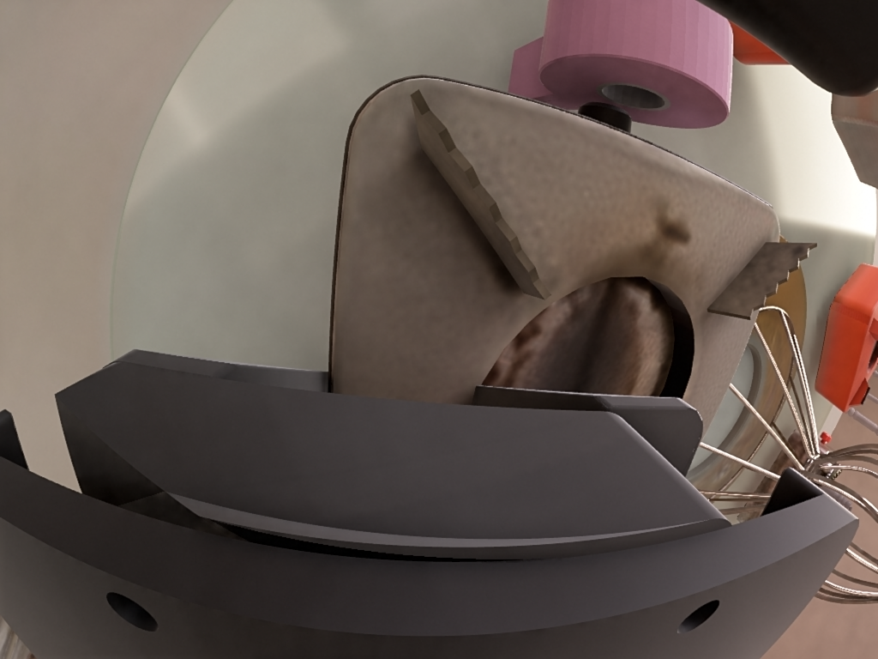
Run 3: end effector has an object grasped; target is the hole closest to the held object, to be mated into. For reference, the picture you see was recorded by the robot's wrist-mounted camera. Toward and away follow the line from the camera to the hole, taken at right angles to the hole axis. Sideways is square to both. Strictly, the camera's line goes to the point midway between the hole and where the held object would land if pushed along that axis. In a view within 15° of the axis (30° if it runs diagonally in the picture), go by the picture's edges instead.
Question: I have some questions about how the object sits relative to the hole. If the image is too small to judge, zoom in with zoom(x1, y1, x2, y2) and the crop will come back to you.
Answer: zoom(480, 10, 750, 280)
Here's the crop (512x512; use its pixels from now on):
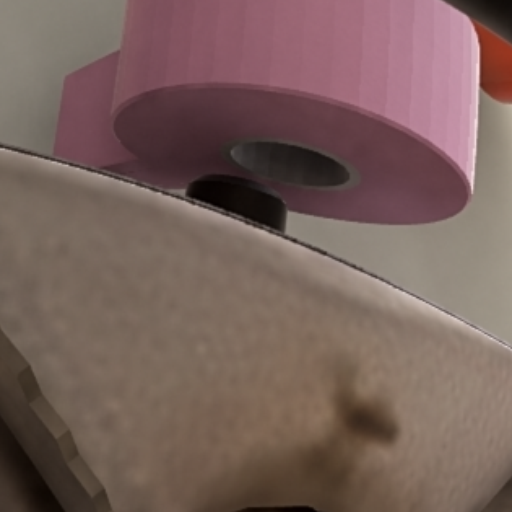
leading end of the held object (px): [239, 186]
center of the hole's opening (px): [290, 165]
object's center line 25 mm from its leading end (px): [217, 308]
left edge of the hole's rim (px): [230, 152]
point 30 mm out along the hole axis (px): [267, 319]
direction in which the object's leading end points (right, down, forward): [0.15, -0.91, -0.39]
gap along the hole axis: 4 mm
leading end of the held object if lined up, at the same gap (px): [287, 185]
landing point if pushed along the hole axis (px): [241, 167]

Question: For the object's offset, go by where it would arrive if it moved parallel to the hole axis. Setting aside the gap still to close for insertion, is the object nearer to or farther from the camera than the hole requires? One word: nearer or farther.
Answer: farther

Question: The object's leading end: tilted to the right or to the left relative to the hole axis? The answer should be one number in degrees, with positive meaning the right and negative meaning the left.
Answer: +1

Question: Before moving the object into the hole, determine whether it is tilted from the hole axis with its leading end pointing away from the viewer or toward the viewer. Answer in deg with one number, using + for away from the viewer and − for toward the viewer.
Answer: -3

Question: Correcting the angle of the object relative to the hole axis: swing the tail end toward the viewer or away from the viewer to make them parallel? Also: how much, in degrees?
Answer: 3° toward
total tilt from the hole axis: 3°
